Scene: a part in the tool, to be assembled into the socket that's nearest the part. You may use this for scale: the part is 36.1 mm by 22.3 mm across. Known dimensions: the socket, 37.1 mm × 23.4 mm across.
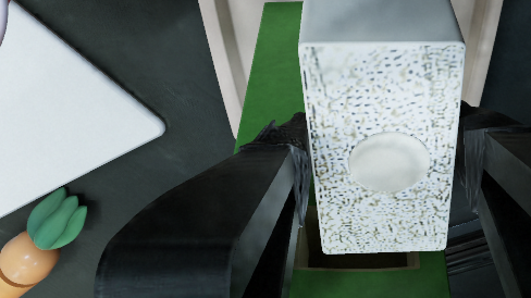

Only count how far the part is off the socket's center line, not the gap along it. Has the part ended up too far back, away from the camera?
No
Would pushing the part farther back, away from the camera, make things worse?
No
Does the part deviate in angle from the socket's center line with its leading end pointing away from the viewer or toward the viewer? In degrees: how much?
toward, 5.6°
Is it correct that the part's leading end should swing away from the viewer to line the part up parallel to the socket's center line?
yes
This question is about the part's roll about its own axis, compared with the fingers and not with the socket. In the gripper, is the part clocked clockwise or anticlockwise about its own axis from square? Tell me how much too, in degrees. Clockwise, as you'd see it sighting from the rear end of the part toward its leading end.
clockwise, 1.2°
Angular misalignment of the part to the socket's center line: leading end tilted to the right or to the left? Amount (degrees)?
right, 1.0°
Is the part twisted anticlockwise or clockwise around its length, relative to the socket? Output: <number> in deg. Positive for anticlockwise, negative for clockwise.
1.1
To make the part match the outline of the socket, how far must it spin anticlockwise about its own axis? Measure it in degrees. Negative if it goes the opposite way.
-1.1
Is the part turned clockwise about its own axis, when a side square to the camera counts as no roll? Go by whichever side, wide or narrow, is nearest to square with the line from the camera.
no
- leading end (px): (381, 223)
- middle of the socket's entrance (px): (355, 236)
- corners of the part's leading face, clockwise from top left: (324, 199), (435, 195), (446, 251), (322, 255)
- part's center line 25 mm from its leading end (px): (380, 166)
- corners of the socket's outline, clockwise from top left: (302, 207), (409, 206), (415, 268), (297, 269)
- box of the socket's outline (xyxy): [297, 206, 415, 269]
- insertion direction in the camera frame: [0.05, 0.72, 0.69]
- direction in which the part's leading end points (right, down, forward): [0.06, 0.79, 0.62]
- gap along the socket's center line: 13.2 mm
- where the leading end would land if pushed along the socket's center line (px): (381, 246)
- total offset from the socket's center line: 9.2 mm
